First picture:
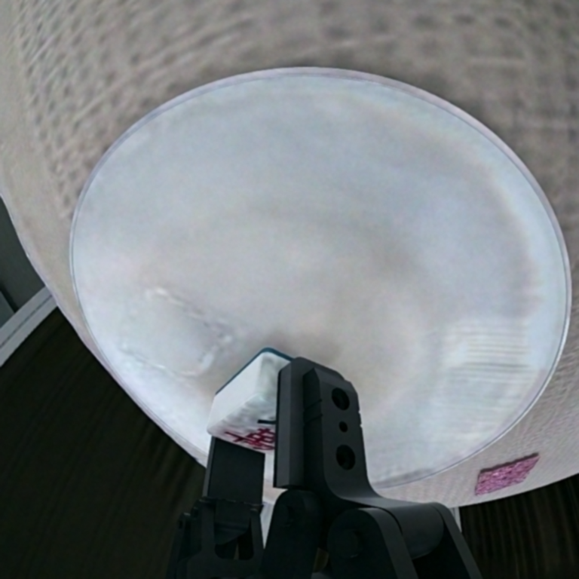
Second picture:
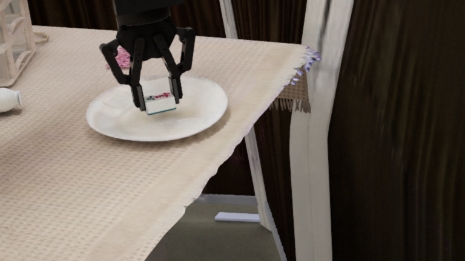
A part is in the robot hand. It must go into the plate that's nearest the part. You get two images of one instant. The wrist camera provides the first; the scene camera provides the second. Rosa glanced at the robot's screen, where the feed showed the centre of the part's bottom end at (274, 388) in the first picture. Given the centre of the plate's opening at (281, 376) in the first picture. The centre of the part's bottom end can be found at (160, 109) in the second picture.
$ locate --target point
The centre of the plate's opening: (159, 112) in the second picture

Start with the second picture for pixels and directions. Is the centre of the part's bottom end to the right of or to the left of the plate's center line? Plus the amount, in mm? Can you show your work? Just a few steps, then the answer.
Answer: Leading end at (160, 109), plate at (159, 112)
Gap along the axis ≈ 5.3 mm
Pushed straight in, it lands at (160, 112)
Its miss has a component of 1.3 px to the right
Scale that way ≈ 0.7 px/mm
Offset = 1.3 / 0.7 = 1.9 mm
Final answer: right, 1.9 mm

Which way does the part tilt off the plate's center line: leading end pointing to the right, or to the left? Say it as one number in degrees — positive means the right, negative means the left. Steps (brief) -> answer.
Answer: Leading end at (160, 109)
10 mm back along its center line: (158, 102)
If it were straight, that would be at (159, 103)
The difference has a component of 0.3 px to the left
At about 0.71 px/mm, that's 0.3 / 0.71 = 0.4 mm
Its tail end leans asin(0.4 / 10) = 2° that way, so its leading end points to the right
Final answer: 2

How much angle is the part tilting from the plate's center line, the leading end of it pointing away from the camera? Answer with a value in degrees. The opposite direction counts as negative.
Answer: -7

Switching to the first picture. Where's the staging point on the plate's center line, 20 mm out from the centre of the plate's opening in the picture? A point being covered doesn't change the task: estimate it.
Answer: (269, 421)

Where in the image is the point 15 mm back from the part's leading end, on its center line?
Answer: (270, 423)

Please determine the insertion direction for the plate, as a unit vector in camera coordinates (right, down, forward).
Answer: [0.19, -0.57, 0.80]

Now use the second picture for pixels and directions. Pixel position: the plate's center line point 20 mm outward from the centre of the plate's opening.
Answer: (157, 100)

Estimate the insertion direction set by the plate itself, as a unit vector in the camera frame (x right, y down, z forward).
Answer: [0.08, 0.89, 0.44]

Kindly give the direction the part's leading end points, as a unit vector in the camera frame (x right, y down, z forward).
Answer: [0.14, 0.93, 0.33]

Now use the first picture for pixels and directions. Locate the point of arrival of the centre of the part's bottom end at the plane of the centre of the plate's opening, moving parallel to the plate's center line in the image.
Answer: (277, 377)

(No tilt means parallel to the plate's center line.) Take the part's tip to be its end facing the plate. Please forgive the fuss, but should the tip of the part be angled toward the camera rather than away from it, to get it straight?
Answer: No

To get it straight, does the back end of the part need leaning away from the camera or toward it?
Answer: Toward the camera
